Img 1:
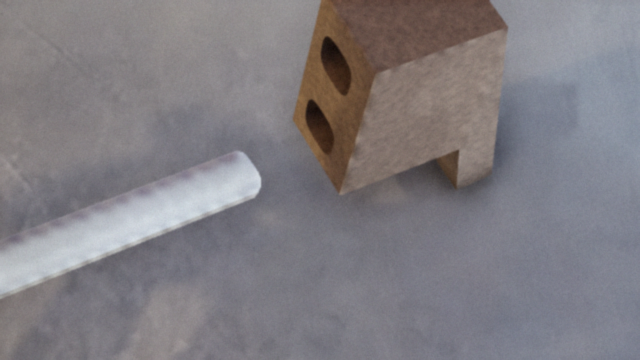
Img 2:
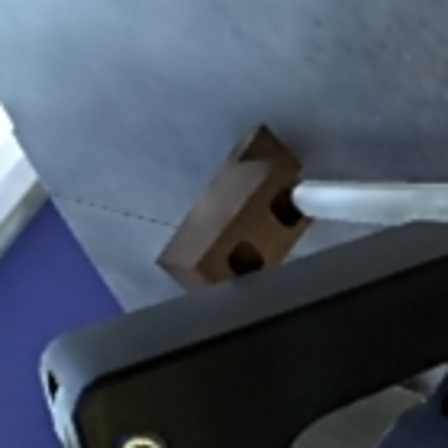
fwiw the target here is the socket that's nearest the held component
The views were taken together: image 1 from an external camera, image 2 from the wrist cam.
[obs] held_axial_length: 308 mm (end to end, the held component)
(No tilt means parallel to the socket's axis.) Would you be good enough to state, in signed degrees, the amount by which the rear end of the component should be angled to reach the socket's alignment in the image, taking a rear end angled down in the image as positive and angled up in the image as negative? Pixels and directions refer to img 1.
-2°
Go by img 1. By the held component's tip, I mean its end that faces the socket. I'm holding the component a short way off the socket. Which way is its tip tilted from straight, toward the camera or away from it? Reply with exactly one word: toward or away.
away
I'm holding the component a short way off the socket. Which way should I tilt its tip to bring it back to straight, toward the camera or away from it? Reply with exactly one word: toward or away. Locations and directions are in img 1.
toward
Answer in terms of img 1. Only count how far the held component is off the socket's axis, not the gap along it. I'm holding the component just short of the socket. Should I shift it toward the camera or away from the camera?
I should shift it away from the camera.
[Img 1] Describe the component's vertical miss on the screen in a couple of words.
Too far down
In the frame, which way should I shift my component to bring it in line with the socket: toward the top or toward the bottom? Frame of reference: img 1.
top
